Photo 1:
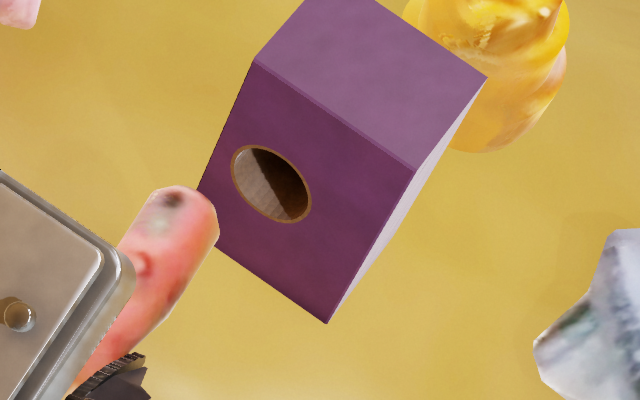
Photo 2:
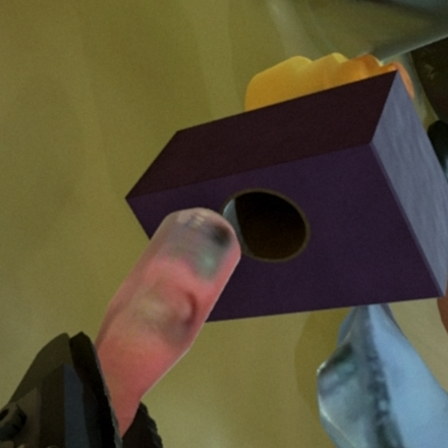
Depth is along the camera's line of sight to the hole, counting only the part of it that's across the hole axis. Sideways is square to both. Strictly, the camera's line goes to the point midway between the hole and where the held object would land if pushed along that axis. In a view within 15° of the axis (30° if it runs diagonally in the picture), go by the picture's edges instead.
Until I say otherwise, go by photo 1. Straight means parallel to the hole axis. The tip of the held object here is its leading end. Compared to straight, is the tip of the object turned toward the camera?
Yes
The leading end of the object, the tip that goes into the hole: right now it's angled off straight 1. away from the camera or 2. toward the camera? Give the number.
2
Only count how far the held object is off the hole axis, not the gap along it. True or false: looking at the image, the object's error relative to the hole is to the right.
False
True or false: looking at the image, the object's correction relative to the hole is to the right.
True
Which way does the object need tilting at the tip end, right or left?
Right
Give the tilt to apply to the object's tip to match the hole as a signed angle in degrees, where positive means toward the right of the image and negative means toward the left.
+6°
